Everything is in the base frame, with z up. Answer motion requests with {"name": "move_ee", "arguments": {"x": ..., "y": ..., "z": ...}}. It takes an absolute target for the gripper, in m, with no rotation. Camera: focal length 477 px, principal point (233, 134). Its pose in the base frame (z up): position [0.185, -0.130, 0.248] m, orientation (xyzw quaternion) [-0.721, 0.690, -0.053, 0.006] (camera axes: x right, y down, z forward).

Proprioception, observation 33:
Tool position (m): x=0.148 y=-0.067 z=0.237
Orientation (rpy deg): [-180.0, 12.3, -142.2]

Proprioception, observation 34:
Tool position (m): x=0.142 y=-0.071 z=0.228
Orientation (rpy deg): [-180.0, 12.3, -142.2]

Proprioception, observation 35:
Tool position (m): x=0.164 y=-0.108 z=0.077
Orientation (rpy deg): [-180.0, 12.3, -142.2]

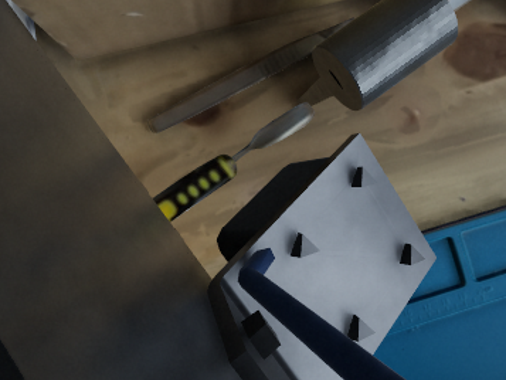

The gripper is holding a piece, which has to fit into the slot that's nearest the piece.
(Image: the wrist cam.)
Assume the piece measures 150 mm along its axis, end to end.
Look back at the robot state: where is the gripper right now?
x=0.164 y=-0.108 z=0.077

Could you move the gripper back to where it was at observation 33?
{"name": "move_ee", "arguments": {"x": 0.148, "y": -0.067, "z": 0.237}}

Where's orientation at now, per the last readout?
[-180.0, 12.3, -142.2]
